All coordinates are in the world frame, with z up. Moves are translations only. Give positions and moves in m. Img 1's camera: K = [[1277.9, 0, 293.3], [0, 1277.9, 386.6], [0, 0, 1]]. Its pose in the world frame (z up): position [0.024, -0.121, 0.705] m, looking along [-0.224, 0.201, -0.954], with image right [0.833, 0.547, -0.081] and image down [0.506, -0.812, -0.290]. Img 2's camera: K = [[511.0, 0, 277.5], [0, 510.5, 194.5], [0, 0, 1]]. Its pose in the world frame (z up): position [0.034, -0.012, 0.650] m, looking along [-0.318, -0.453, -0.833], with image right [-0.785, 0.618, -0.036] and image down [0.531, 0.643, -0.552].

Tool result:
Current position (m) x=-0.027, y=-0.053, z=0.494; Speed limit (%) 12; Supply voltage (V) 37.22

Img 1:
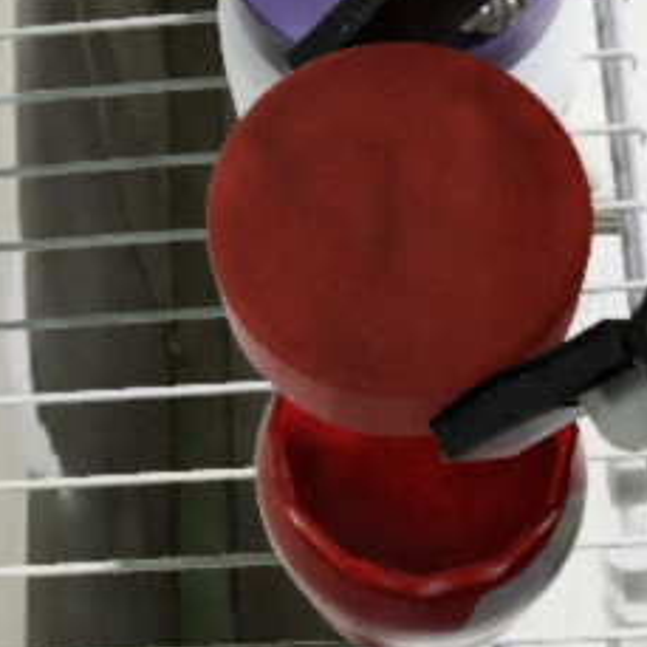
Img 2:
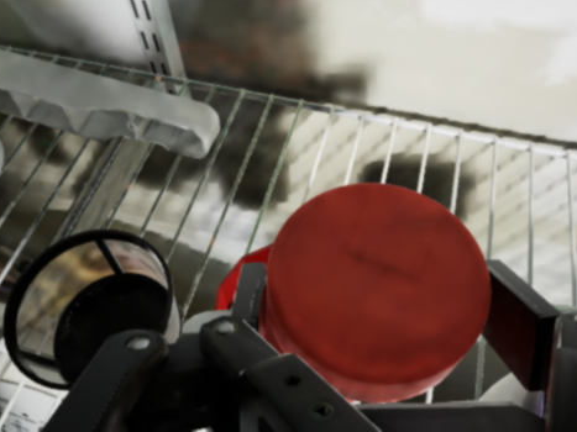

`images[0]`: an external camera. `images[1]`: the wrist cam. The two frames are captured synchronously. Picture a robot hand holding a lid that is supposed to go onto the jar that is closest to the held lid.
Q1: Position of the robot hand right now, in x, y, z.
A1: x=-0.027, y=-0.053, z=0.494

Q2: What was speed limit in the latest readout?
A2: 12%

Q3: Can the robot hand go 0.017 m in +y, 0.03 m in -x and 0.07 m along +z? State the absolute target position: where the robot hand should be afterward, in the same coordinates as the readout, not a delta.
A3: x=-0.057, y=-0.036, z=0.564
